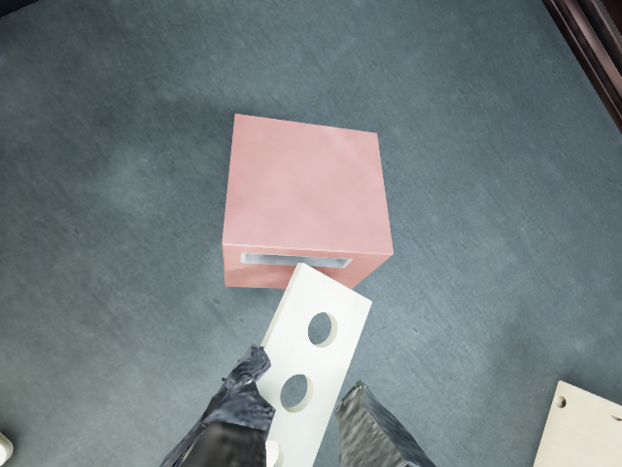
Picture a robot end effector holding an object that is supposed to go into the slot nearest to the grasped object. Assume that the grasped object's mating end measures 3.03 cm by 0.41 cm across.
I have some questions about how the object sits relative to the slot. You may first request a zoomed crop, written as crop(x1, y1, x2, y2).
crop(170, 97, 540, 467)
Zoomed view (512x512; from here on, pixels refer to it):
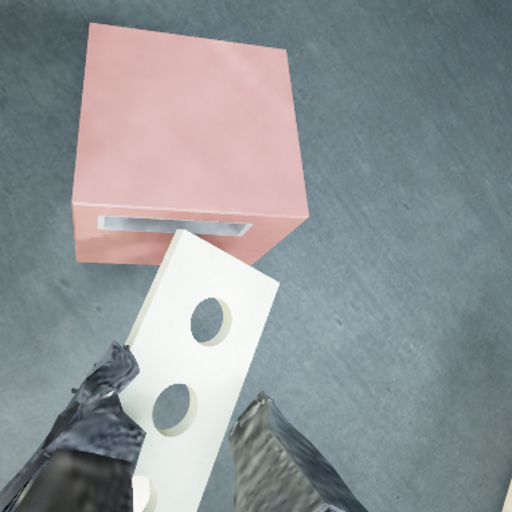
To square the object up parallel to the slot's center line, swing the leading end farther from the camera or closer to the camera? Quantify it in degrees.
farther, 7°
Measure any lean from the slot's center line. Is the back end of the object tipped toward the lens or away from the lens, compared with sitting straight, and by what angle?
Away from the lens, 7°
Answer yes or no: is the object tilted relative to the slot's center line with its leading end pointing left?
no
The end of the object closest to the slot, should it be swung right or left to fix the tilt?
It should be swung left.
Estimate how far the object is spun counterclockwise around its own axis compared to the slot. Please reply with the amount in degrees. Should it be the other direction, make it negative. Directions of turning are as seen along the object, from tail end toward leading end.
-20
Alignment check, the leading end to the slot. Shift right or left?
left
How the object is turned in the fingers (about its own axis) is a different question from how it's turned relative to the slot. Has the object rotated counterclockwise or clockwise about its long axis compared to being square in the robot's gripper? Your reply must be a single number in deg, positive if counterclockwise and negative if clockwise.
-3
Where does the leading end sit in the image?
(230,256)
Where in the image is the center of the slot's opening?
(175,226)
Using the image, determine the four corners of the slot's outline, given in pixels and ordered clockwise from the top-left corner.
(104,215), (247,223), (236,235), (103,228)
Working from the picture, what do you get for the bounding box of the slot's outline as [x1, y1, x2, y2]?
[103, 215, 247, 235]
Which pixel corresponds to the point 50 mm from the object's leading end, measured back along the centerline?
(141,473)
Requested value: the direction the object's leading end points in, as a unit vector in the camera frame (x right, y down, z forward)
[0.40, -0.88, 0.27]
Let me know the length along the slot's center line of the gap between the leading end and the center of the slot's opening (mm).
8.5 mm
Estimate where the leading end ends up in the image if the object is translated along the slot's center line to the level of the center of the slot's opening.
(228,223)
